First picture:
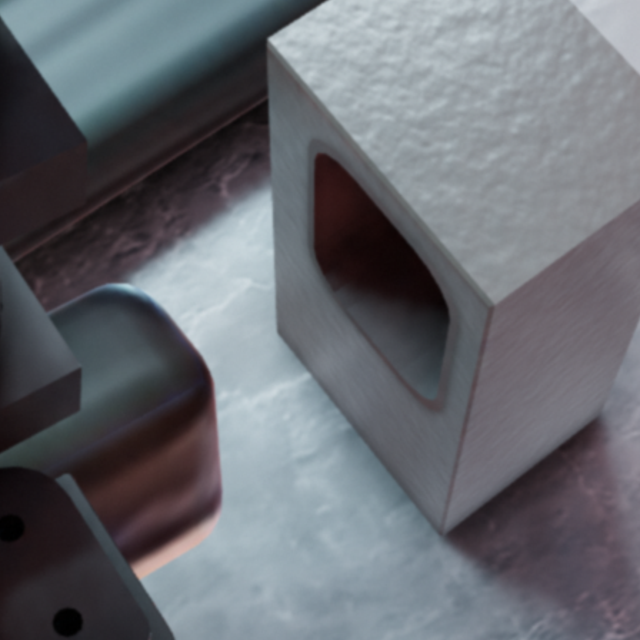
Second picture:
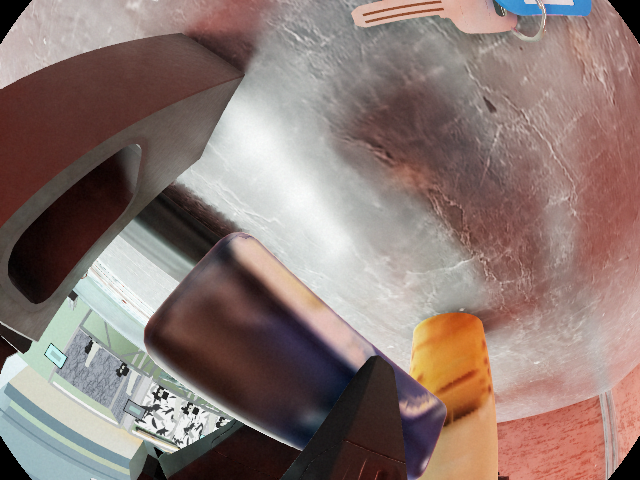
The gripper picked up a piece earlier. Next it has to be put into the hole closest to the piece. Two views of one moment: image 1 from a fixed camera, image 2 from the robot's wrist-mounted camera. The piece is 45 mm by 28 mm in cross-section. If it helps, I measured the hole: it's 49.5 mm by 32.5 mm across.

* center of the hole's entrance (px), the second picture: (81, 223)
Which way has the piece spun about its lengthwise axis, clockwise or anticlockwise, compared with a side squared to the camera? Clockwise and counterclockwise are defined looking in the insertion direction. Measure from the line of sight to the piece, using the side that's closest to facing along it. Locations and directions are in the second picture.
clockwise
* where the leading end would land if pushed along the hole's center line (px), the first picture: (356, 279)
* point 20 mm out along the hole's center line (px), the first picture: (272, 355)
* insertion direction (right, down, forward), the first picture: [0.78, -0.53, 0.34]
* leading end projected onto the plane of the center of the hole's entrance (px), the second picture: (101, 214)
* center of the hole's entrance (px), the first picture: (377, 281)
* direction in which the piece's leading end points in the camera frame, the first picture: [0.80, -0.42, 0.43]
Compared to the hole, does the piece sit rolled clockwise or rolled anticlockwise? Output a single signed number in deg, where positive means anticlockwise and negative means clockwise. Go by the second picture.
13
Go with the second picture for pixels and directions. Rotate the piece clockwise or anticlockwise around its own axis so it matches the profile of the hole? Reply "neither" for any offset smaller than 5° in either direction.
clockwise
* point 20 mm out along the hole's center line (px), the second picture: (133, 269)
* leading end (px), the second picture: (183, 280)
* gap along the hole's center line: 32.2 mm
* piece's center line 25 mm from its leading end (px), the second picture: (247, 336)
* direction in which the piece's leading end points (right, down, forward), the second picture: [-0.68, -0.69, -0.24]
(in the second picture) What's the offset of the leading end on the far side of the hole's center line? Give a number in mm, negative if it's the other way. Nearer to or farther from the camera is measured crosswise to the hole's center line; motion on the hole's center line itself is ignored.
7.5
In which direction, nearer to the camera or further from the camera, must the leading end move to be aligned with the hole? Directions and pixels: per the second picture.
nearer
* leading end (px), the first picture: (190, 395)
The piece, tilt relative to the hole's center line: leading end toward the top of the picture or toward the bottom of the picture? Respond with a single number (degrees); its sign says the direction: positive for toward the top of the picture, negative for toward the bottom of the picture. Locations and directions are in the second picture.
9
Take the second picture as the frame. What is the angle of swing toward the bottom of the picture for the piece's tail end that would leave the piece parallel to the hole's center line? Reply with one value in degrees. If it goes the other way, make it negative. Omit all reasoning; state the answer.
-9
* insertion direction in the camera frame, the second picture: [-0.76, -0.58, -0.30]
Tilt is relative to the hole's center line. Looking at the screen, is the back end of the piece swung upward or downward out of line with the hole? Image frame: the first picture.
upward
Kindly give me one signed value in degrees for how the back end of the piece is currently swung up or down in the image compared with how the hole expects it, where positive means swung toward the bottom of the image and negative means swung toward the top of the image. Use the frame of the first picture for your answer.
-6°
